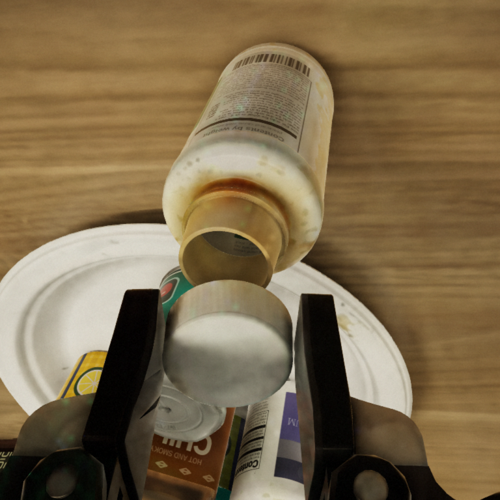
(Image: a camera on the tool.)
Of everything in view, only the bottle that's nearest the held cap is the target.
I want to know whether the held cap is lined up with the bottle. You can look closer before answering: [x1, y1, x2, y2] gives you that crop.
[100, 180, 330, 410]
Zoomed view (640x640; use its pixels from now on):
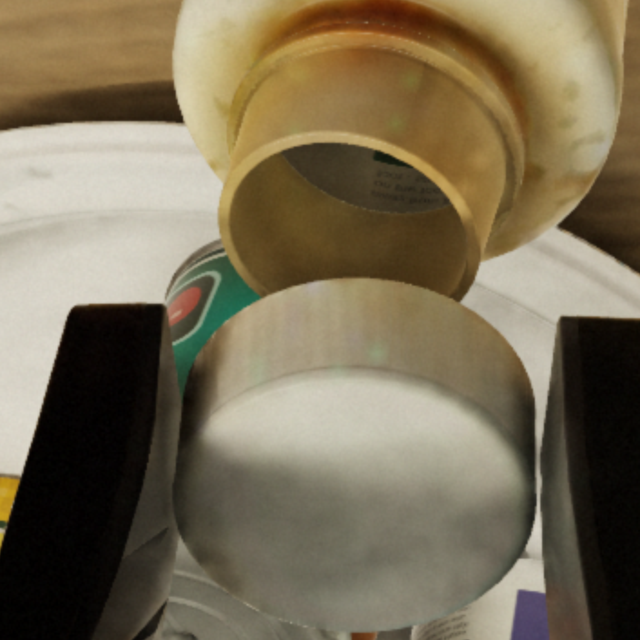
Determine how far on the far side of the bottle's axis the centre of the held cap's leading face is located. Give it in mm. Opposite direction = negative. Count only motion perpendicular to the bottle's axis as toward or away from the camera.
6.5
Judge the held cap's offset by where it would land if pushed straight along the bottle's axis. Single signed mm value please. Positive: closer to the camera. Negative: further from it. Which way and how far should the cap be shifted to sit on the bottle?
6.5
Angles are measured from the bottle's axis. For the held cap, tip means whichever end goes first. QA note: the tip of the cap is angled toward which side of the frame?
Left
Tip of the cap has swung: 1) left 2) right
1
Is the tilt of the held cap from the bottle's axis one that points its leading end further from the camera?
Yes
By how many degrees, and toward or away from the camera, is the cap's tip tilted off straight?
8.0 degrees, away from the camera.
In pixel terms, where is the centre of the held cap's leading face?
(359, 413)
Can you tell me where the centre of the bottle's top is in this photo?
(347, 240)
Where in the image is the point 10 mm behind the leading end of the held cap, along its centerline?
(355, 502)
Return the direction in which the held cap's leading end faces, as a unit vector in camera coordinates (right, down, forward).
[0.00, -0.54, 0.84]
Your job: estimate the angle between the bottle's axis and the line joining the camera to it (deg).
42.0°
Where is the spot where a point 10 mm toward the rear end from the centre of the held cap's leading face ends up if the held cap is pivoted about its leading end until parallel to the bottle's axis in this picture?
(333, 510)
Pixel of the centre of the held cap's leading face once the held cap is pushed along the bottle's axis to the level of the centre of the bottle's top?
(387, 310)
